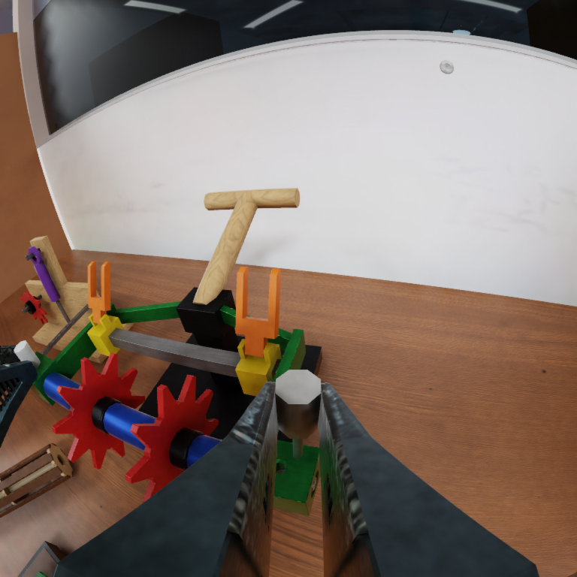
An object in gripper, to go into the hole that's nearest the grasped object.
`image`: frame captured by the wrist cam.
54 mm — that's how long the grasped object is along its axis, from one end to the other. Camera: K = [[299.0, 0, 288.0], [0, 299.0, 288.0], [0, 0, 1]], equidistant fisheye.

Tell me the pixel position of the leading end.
[297, 458]
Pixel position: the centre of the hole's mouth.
[278, 467]
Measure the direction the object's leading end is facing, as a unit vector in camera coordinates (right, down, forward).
[0.02, 0.84, 0.55]
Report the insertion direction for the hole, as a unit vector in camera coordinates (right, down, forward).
[0.11, 0.82, 0.56]
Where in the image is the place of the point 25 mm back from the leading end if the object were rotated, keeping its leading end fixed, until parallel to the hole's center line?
[292, 432]
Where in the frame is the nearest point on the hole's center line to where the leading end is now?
[278, 465]
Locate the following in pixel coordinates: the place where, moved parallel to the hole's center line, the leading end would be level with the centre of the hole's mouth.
[298, 460]
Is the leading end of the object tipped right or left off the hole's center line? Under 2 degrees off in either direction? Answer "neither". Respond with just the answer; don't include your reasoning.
Left
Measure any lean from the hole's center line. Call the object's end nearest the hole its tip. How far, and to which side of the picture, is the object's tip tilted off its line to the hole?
5° to the left
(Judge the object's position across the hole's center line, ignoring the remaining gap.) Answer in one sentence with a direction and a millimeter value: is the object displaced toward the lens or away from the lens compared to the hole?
It is displaced 1.0 mm away from the lens.
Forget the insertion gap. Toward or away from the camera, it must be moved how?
Toward the camera
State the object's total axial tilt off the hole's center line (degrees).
5
